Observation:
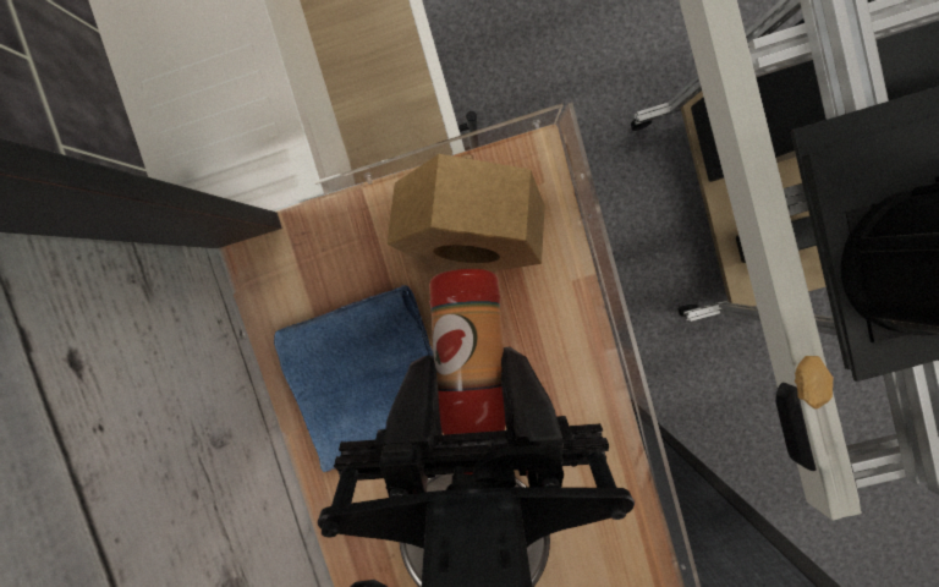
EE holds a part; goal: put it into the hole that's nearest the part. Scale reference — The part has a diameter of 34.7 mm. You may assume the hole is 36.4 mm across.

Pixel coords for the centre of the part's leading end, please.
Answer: (463, 275)

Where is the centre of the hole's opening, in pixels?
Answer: (466, 254)

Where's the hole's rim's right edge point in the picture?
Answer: (499, 257)

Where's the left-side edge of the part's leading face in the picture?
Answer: (431, 277)

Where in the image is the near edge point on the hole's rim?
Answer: (467, 245)

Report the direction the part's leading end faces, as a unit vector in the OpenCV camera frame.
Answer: [-0.07, -0.98, 0.18]

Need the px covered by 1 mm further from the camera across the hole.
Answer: 0.5

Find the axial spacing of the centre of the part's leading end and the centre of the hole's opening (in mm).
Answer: 15 mm

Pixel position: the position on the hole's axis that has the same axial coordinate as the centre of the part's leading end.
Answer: (464, 281)

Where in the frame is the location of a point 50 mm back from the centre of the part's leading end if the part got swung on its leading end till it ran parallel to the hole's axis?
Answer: (454, 378)

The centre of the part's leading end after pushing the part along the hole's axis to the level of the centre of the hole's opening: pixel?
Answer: (466, 246)

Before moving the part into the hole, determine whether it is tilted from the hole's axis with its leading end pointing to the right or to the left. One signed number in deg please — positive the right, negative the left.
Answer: -9

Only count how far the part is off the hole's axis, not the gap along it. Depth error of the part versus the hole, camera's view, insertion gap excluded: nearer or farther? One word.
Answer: nearer

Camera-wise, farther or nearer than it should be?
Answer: Nearer
